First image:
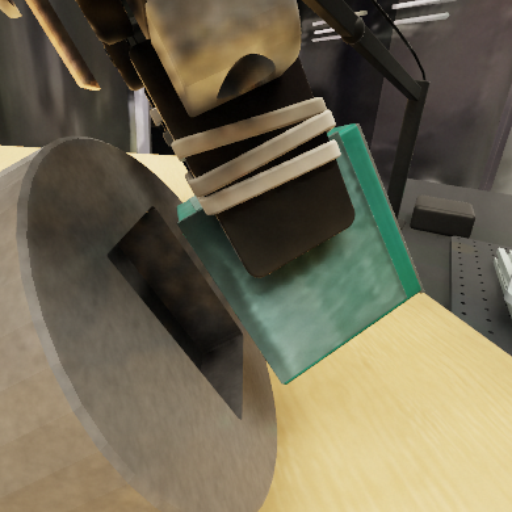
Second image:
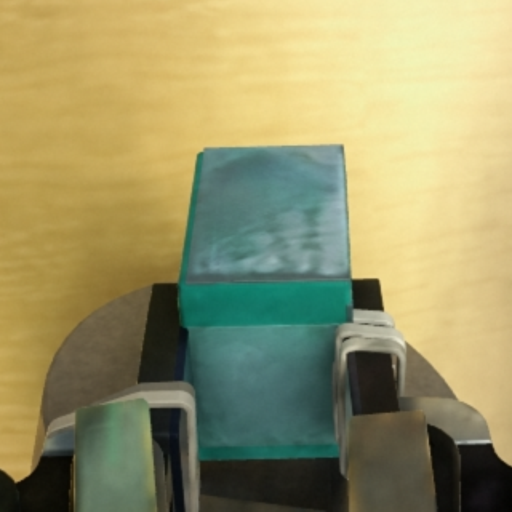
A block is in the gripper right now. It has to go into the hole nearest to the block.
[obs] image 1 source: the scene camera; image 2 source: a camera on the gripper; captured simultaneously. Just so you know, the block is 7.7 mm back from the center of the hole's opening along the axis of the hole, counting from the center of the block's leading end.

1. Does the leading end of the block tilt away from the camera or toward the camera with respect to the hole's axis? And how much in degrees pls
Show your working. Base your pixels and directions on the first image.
If it were straight, the block would be seen about 73° from end-on
It's seen about 87° from end-on
Its back end leans 87 - 73 = 14° away from the camera, so its leading end points toward the camera
Answer: 14° toward
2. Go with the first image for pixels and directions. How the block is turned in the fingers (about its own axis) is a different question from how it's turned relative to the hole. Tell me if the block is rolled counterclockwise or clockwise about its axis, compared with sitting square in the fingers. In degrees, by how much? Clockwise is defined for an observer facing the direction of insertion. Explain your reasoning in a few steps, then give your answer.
Across its leading end, its midline runs from [174, 213] to [267, 356]
Square in the fingers, that would run from [174, 213] to [267, 355]
So it's rolled about 1° clockwise
Answer: 1° clockwise
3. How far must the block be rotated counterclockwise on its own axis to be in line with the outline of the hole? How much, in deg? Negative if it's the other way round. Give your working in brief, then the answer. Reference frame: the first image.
Across its leading end, its midline runs from [174, 213] to [267, 356]
Matched to the hole, that would run from [174, 213] to [266, 354]
So it's rolled about 2° clockwise
Answer: +2
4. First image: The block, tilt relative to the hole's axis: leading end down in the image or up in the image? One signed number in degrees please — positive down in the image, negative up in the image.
+5
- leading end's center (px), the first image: [225, 291]
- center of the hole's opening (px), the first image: [194, 306]
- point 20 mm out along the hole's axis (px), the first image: [275, 265]
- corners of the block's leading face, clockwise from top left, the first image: [173, 205], [255, 332], [285, 389], [176, 223]
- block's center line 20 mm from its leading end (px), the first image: [301, 243]
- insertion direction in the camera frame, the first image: [-0.89, 0.45, 0.08]
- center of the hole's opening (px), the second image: [267, 413]
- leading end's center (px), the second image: [278, 381]
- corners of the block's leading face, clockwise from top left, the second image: [211, 314], [348, 310], [355, 460], [195, 464]
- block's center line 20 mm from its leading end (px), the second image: [272, 292]
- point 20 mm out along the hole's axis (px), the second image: [292, 330]
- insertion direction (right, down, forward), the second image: [-0.24, 0.82, 0.53]
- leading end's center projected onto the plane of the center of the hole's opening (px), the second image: [268, 413]
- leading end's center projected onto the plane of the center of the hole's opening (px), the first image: [194, 307]
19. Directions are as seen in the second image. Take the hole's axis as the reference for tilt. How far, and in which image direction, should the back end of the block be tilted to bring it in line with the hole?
15° to the right
